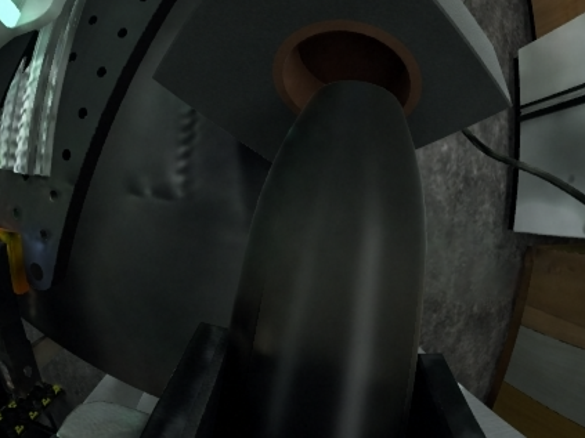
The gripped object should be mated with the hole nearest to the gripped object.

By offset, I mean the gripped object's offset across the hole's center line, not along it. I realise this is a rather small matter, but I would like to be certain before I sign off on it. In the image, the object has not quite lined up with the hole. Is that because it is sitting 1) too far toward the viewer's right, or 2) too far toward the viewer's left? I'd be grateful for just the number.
1

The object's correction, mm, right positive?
-4 mm

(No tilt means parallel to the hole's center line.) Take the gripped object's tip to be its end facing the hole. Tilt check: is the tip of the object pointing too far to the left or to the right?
left

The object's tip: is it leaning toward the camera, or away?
toward

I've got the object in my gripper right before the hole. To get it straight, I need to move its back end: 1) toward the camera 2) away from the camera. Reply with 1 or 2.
1
